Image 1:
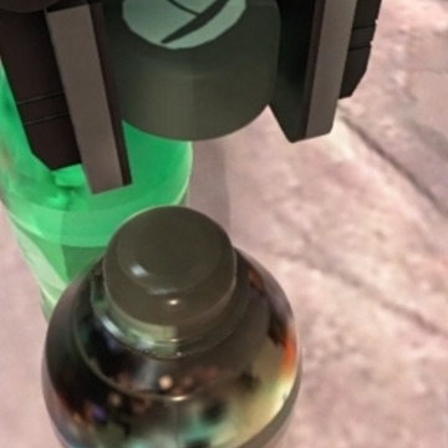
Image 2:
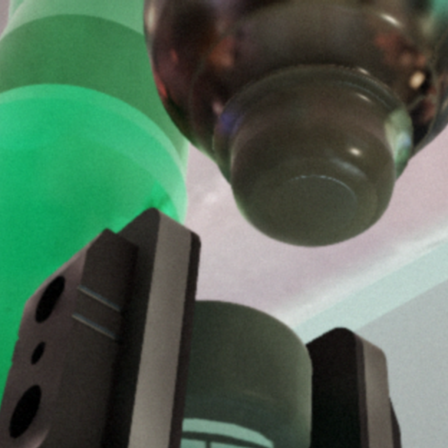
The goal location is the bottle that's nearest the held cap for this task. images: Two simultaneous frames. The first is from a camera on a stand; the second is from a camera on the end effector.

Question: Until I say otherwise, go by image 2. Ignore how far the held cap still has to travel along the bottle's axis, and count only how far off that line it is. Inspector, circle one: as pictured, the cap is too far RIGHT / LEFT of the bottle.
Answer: Left

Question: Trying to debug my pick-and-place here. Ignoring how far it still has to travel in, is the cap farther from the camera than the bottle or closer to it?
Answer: Farther

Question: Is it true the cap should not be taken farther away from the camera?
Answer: Yes
